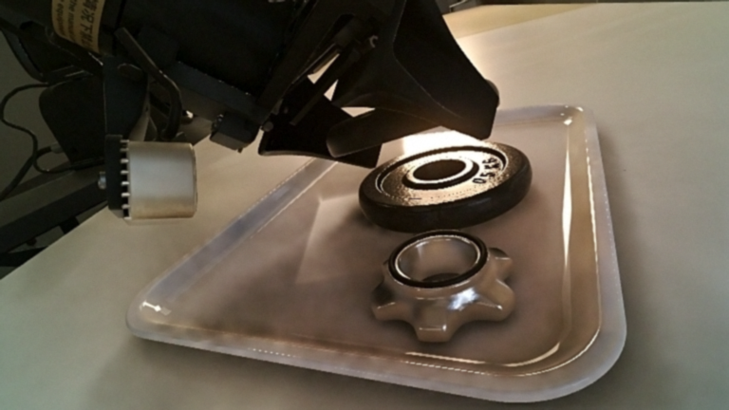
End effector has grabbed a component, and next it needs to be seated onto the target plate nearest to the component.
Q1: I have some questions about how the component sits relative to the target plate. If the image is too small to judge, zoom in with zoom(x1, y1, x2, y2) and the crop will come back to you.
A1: zoom(270, 0, 620, 350)
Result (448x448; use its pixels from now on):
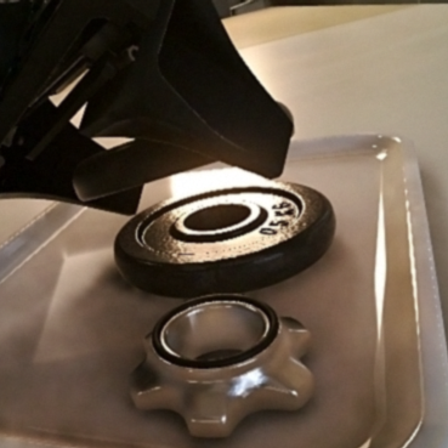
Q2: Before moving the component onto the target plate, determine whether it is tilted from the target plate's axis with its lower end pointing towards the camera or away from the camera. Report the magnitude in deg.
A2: towards, 15 deg
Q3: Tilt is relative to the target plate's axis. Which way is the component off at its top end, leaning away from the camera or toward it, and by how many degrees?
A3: Away from the camera, 15°
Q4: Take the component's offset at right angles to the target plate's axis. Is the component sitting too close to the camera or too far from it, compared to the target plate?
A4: Too far
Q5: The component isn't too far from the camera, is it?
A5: Yes, it is.
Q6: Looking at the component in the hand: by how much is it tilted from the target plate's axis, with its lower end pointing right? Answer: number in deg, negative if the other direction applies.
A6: 5
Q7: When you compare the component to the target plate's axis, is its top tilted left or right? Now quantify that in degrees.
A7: left, 5 deg
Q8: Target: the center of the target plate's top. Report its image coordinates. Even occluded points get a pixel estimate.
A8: (217, 215)
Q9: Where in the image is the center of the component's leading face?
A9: (184, 170)
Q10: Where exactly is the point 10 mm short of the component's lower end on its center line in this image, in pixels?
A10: (178, 147)
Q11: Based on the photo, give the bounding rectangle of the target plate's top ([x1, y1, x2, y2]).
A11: [116, 178, 329, 264]
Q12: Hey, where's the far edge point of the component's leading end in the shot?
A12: (188, 168)
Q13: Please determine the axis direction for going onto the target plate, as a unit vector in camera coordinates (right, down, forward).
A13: [0.23, 0.89, 0.40]
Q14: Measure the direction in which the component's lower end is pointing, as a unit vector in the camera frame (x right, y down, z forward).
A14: [0.29, 0.95, 0.14]
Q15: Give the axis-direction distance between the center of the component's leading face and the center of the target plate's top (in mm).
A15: 21 mm
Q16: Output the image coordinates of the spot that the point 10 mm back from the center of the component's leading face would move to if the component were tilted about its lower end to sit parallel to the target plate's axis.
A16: (180, 147)
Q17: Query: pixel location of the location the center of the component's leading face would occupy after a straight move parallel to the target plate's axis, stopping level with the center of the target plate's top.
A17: (193, 215)
